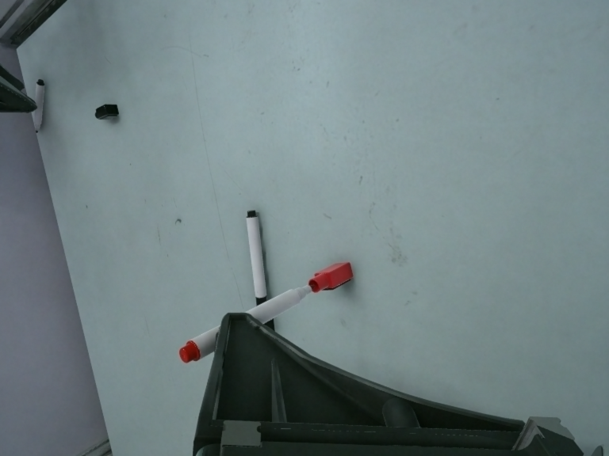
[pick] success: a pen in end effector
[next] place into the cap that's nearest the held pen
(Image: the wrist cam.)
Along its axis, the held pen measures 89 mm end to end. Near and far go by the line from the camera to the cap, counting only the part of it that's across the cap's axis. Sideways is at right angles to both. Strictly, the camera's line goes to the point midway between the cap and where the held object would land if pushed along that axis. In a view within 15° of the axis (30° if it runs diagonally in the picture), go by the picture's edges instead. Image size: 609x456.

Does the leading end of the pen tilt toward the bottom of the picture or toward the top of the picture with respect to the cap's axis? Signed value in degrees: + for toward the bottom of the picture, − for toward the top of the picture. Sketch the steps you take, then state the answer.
Leading end at [314, 286]
50 mm back along its center line: [251, 319]
If it were straight, that would be at [251, 319]
The difference has a component of 0.6 px toward the bottom of the picture
At about 2.06 px/mm, that's 0.6 / 2.06 = 0.3 mm
Its back end leans asin(0.3 / 50) = 0° that way
Final answer: 0
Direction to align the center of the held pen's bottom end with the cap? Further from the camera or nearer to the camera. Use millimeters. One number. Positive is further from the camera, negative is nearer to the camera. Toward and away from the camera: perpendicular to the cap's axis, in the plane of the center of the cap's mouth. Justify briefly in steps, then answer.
Leading end at [314, 286], cap at [313, 285]
Gap along the axis ≈ 9.9 mm
Pushed straight in, it lands at [324, 280]
Its miss has a component of 11.5 px nearer to the camera
Scale that way ≈ 1.18 px/mm
Offset = 11.5 / 1.18 = 9.7 mm
Final answer: 9.7
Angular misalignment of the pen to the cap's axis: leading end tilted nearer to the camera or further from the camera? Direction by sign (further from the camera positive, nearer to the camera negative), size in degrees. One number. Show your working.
Leading end at [314, 286]
50 mm back along its center line: [251, 319]
If it were straight, that would be at [251, 319]
The difference has a component of 0.7 px nearer to the camera
At about 1.21 px/mm, that's 0.7 / 1.21 = 0.6 mm
Its back end leans asin(0.6 / 50) = 1° that way, so its leading end points further from the camera
Final answer: 1
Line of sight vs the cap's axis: 44°
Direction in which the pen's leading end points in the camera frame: [0.63, -0.22, 0.75]
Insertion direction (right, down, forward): [0.64, -0.22, 0.74]
